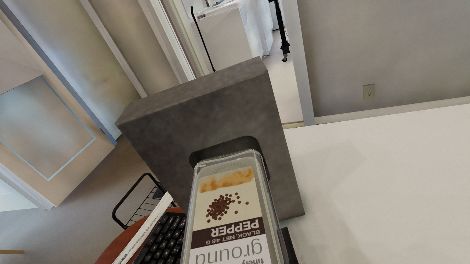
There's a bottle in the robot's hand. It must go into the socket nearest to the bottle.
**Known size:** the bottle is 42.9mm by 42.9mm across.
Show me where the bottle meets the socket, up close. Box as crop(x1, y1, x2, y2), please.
crop(90, 44, 310, 264)
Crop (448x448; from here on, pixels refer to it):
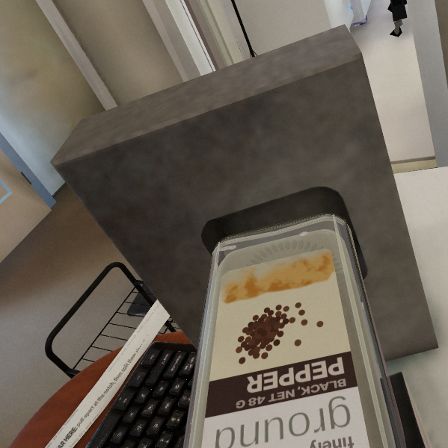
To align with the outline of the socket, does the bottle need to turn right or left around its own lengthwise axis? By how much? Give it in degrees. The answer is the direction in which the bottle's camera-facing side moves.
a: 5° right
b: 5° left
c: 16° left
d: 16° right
b
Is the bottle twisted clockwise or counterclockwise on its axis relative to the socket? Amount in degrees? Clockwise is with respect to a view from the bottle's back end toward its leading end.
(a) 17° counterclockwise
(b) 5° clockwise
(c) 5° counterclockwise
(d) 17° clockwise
b
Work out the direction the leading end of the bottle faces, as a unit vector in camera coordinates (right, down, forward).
[-0.06, -0.51, 0.86]
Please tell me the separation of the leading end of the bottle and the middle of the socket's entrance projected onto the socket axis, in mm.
8 mm
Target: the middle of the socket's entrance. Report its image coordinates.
(288, 255)
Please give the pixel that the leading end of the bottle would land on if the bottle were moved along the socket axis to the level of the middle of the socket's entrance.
(290, 255)
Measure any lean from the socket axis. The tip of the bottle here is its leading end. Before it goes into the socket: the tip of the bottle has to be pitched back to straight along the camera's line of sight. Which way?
Toward the lens
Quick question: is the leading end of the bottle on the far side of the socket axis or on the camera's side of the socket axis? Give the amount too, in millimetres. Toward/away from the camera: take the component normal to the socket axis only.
0 mm
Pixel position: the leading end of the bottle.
(292, 271)
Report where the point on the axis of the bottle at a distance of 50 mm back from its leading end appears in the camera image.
(303, 422)
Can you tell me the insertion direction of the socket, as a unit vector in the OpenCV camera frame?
[-0.07, -0.56, 0.83]
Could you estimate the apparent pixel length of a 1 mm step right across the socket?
3.0
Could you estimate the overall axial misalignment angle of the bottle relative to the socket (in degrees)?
3°
